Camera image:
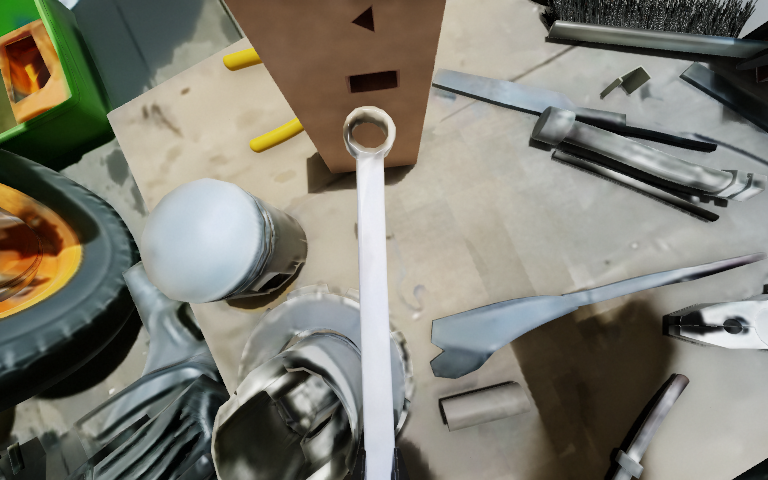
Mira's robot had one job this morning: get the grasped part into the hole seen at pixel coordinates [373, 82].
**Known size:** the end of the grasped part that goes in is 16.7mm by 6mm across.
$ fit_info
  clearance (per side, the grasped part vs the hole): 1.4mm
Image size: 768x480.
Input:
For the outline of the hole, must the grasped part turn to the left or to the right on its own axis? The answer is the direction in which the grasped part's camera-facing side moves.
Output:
left
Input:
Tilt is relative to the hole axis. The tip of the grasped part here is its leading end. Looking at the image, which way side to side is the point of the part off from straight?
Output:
Right
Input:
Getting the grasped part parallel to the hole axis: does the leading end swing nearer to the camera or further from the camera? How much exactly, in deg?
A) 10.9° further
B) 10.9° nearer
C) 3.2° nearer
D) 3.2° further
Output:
D
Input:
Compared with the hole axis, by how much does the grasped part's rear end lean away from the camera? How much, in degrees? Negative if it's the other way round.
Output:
3.2
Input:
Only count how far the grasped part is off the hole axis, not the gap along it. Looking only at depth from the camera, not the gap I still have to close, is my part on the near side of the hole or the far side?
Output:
It's on the near side.
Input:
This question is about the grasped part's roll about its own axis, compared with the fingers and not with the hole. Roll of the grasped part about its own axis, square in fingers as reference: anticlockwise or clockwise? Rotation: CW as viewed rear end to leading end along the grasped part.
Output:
clockwise
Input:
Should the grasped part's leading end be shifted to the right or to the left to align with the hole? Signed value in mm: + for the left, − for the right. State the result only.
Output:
-2.6
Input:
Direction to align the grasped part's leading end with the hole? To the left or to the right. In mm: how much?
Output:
2.6 mm right
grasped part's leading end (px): [368, 111]
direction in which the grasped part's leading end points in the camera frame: [-0.03, -1.00, 0.09]
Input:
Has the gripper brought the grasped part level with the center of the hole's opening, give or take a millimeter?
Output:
no
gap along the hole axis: 22.5 mm
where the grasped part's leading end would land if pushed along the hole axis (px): [363, 51]
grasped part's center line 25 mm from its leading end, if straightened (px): [376, 183]
